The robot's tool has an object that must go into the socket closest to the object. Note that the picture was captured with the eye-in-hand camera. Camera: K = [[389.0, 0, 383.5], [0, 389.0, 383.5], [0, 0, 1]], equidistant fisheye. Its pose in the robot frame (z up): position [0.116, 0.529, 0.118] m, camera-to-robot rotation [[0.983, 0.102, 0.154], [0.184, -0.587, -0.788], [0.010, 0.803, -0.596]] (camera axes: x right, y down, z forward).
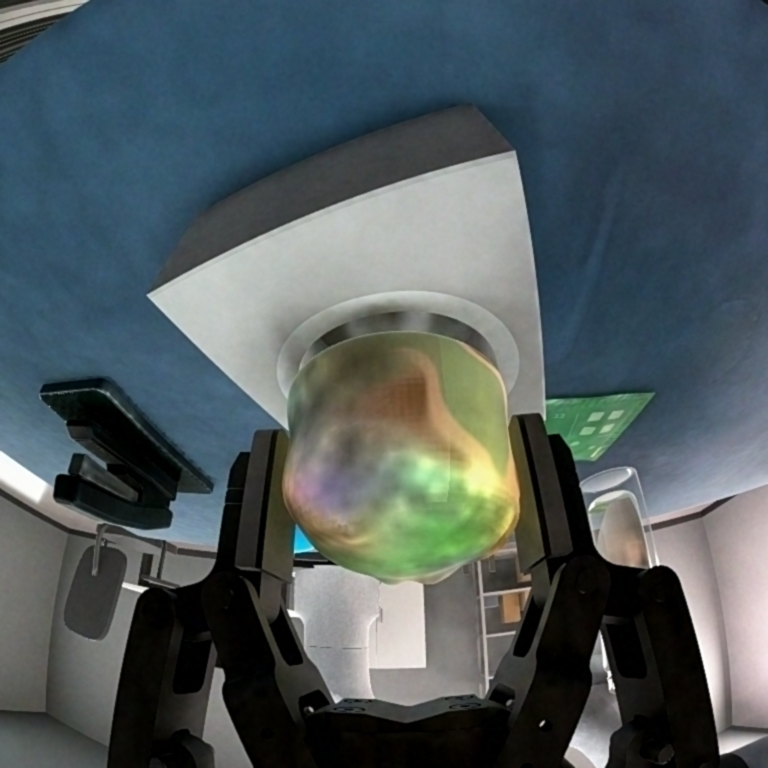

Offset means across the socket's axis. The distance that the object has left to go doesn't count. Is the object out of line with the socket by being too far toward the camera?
Yes

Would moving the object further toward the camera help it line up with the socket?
No

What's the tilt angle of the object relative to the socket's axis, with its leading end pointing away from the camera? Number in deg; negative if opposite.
+1

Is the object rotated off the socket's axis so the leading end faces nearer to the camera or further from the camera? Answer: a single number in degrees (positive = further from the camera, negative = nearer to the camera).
+1

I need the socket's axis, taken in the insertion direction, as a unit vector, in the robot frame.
[0.00, 0.00, -1.00]

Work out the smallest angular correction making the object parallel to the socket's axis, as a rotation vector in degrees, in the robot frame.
[1, 0, 0]

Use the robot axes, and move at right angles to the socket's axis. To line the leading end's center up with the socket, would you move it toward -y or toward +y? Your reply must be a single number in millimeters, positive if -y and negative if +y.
+4

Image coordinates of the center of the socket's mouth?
(398, 383)

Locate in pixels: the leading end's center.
(396, 399)

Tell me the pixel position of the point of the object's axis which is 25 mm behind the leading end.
(399, 479)

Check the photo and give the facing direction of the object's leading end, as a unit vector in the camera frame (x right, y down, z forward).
[-0.02, -0.79, 0.61]

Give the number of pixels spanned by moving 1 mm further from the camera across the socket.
1.9

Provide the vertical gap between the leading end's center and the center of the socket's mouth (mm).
9

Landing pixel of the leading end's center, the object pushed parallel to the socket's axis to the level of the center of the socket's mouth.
(395, 374)
